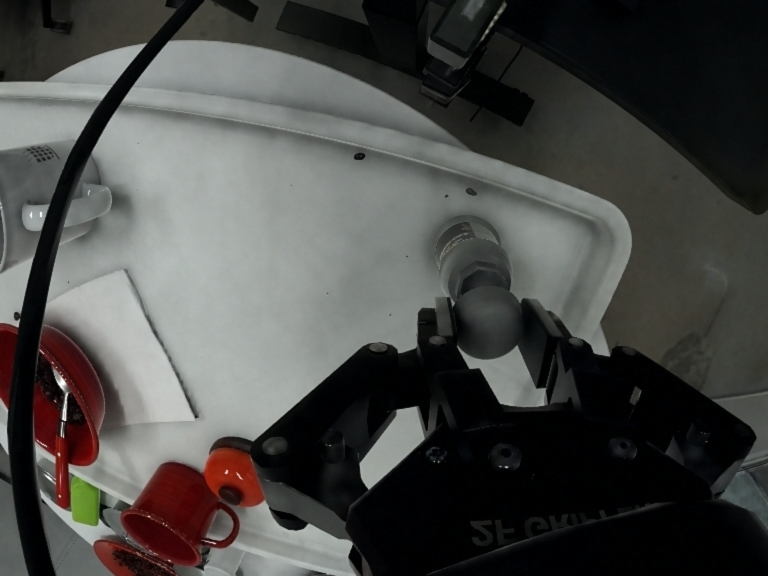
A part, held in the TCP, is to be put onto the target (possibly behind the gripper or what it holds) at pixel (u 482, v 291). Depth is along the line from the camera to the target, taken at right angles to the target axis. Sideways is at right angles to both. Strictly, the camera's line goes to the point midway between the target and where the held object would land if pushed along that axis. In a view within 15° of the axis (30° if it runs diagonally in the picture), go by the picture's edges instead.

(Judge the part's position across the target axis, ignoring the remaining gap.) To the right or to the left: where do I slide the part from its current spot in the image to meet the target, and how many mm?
To the right, 2.7 mm

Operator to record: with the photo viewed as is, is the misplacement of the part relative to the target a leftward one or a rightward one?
Leftward

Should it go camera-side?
Yes.

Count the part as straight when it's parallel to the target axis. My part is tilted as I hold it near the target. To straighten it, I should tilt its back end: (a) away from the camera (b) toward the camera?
b
